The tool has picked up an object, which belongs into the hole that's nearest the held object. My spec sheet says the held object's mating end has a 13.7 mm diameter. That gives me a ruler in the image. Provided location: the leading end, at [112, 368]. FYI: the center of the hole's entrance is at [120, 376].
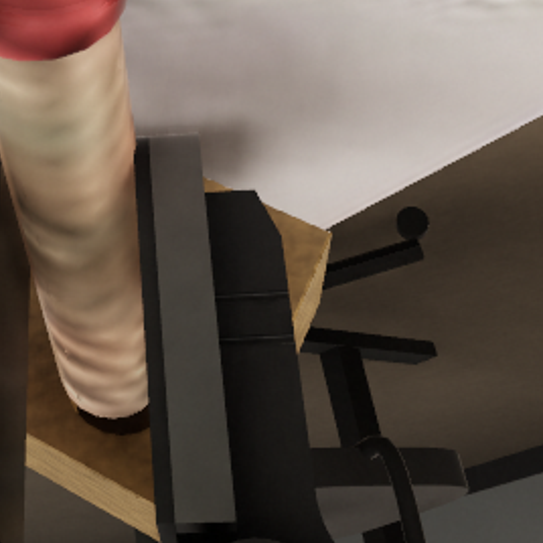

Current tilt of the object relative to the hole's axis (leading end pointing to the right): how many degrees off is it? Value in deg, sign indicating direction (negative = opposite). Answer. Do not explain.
0
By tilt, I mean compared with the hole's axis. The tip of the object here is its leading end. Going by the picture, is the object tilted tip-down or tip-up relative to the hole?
tip-down
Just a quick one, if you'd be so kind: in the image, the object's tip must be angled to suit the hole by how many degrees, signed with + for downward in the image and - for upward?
-9°
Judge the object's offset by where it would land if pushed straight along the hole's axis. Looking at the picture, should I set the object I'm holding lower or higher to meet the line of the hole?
higher
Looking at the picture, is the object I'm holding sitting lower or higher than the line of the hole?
lower
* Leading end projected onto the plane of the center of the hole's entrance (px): [116, 381]
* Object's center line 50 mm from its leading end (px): [70, 155]
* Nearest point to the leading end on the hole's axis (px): [117, 363]
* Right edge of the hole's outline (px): [177, 374]
